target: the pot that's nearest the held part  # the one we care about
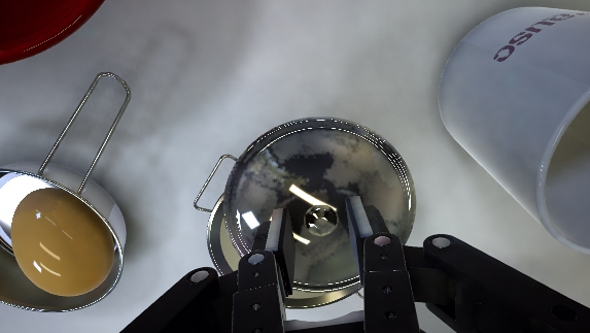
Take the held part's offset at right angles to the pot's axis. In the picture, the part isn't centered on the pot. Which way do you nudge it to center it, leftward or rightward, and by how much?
Leftward, 10.9 mm
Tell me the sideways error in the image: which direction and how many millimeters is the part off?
Right, 10.9 mm
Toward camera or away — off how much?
26.4 mm toward the camera.
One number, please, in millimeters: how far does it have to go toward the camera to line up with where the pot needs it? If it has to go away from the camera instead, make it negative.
-26.4 mm
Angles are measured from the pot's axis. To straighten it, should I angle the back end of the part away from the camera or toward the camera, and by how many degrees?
Away from the camera, 8 degrees
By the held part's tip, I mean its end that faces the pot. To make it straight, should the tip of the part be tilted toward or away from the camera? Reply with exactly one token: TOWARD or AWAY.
TOWARD
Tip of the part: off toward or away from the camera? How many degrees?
Away, 8°
